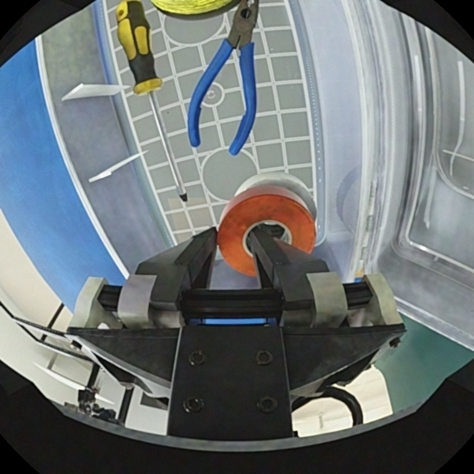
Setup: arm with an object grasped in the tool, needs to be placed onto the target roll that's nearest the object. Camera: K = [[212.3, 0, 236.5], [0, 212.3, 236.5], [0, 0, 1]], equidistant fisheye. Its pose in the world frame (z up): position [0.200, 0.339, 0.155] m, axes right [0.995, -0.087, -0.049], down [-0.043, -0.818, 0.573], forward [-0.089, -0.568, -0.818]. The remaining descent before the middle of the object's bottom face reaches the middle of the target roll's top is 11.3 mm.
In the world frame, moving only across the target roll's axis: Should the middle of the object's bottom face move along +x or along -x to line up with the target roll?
+x

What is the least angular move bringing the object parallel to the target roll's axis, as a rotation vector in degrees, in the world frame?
[1, 0, 0]
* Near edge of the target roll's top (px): (268, 177)
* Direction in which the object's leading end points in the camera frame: [0.04, -0.56, 0.83]
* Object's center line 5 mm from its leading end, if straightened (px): (266, 231)
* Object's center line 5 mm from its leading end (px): (266, 231)
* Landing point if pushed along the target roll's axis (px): (264, 221)

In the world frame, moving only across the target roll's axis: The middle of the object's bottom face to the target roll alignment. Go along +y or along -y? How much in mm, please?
1.4 mm +y

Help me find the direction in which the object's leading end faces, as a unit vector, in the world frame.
[-0.01, -0.02, -1.00]
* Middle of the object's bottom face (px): (265, 228)

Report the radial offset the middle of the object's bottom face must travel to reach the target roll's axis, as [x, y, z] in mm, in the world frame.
[8.5, 1.4, 0.0]

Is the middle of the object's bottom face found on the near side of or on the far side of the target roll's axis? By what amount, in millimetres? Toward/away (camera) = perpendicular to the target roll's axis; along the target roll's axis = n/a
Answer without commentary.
0.3 mm to the far side
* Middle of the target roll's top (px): (274, 219)
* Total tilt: 1°
